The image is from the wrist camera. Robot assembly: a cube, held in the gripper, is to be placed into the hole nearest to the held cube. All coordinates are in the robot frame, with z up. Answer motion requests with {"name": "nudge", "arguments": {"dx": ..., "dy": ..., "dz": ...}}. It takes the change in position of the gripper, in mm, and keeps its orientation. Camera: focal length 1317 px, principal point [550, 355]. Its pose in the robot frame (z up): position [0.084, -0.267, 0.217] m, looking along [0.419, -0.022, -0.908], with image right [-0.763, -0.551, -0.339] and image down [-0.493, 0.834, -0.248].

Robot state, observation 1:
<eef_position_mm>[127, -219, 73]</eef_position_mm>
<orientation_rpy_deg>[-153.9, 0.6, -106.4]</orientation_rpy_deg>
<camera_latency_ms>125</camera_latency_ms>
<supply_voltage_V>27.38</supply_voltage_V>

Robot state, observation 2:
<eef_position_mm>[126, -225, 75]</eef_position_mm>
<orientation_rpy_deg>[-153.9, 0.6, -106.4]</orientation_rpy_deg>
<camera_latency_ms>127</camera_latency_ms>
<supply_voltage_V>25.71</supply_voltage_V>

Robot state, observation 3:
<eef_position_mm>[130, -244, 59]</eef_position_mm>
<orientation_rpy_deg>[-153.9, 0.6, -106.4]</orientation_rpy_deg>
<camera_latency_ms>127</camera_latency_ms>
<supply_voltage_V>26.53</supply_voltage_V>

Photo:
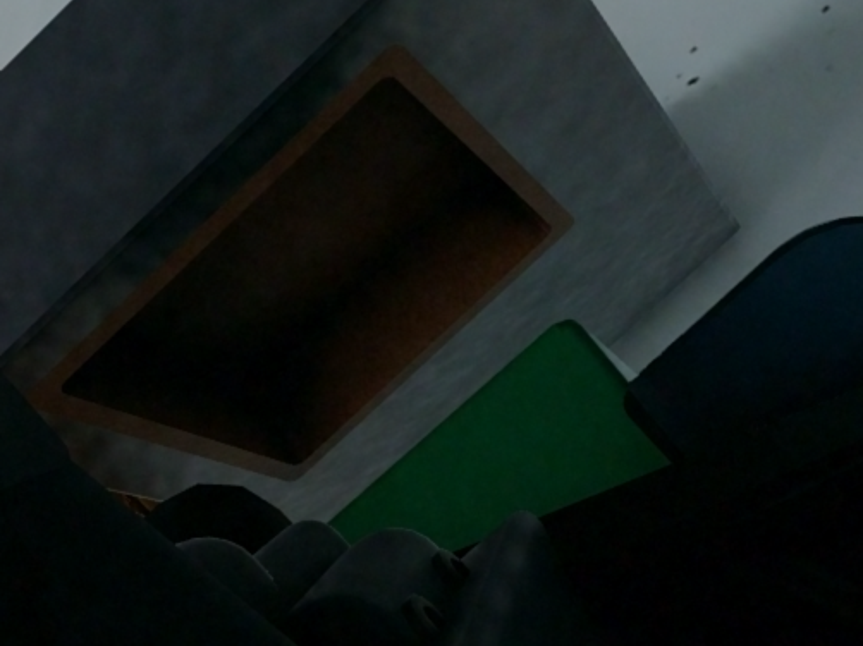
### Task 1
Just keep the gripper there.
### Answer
{"name": "nudge", "arguments": {"dx": 0, "dy": 0, "dz": 0}}
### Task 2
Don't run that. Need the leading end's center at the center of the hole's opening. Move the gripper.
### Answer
{"name": "nudge", "arguments": {"dx": 26, "dy": -10, "dz": 12}}
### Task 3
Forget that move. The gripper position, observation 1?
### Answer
[127, -219, 73]
